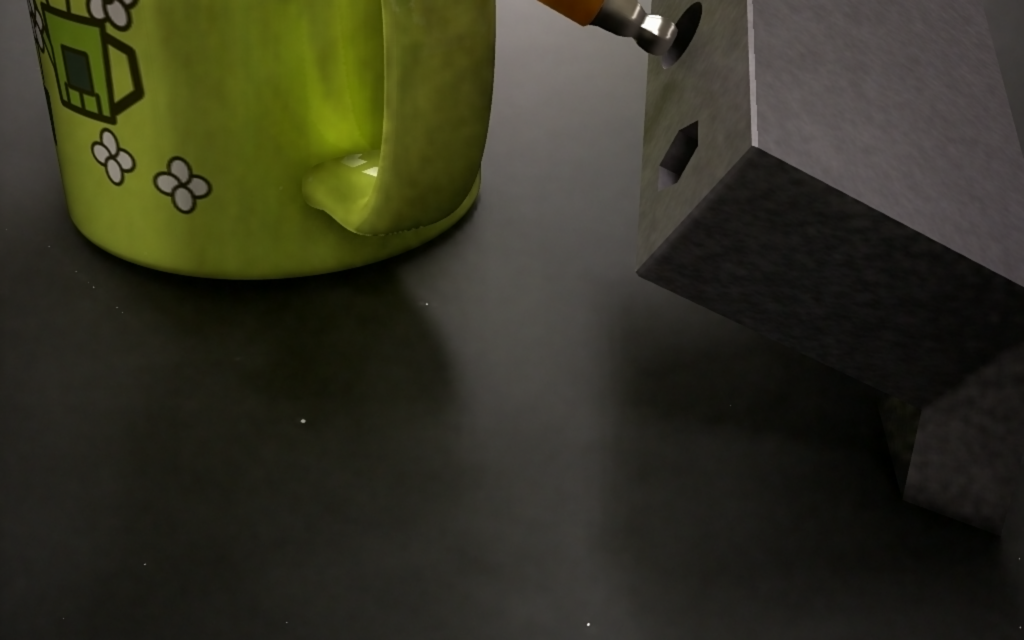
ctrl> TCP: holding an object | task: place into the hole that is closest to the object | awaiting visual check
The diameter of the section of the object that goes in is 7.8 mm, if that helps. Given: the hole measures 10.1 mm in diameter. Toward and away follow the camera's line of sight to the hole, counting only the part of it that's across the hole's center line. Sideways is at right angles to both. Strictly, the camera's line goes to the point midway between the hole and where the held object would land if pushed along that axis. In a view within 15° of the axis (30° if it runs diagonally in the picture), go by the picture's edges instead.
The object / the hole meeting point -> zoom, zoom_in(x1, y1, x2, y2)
zoom_in(610, 0, 760, 150)
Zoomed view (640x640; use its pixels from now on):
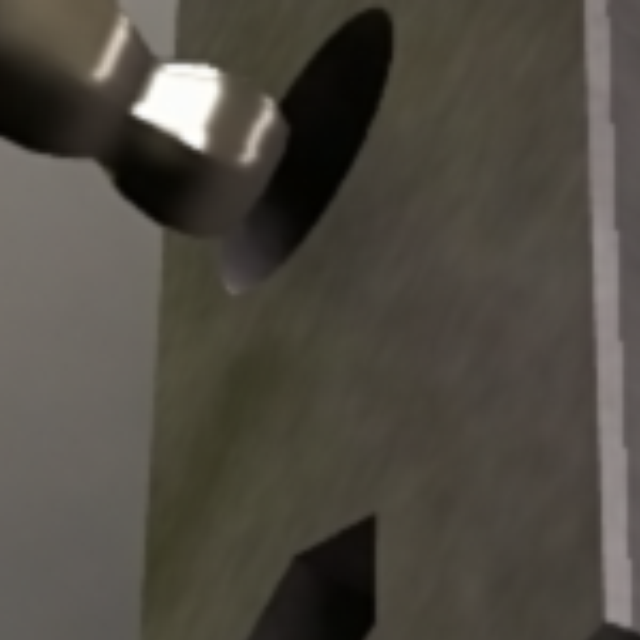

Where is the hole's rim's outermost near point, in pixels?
(347, 173)

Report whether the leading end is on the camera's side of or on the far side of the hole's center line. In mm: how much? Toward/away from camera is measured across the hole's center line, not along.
5 mm to the camera's side

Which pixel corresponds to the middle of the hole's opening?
(305, 150)

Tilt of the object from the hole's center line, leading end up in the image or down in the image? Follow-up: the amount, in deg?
1° down

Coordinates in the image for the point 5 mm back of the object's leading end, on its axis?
(121, 104)

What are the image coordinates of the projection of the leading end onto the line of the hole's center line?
(241, 115)

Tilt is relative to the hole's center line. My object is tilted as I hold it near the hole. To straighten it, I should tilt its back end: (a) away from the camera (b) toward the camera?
b

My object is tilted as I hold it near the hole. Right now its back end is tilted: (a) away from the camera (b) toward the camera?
a

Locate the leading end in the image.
(257, 182)

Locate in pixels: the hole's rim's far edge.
(264, 129)

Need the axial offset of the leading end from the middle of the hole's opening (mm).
2

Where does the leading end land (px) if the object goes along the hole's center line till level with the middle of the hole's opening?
(322, 217)
